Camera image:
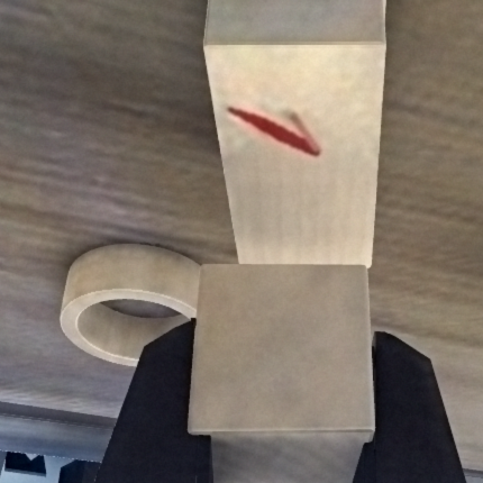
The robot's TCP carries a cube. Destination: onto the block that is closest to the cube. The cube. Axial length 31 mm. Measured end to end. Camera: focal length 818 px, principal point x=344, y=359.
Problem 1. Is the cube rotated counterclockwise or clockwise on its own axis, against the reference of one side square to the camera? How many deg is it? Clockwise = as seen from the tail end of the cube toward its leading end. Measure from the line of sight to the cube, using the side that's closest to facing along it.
counterclockwise, 1°
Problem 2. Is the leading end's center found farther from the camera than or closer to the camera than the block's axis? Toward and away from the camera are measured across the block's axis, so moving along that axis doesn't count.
farther
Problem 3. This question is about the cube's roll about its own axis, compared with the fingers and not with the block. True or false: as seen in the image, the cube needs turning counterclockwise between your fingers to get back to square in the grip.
False
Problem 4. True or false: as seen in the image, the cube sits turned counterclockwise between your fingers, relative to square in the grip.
True
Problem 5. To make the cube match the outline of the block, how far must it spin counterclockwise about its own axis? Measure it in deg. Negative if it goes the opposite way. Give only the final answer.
3
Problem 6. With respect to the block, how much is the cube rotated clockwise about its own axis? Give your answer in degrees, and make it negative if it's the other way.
3
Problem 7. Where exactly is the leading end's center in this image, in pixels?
x=283, y=309
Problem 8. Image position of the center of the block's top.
x=301, y=175
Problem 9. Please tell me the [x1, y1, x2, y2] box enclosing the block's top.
[200, 43, 388, 269]
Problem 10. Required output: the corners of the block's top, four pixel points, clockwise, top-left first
x=200, y=43, x=388, y=44, x=371, y=269, x=238, y=269
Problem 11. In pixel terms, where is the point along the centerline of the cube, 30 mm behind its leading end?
x=278, y=460
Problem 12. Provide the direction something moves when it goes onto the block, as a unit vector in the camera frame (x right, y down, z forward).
[-0.01, -0.87, 0.49]
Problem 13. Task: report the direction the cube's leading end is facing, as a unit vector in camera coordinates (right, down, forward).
[-0.01, -0.87, 0.49]
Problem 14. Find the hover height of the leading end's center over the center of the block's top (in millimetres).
23.2 mm
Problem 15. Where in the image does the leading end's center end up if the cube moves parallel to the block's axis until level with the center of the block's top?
x=286, y=211
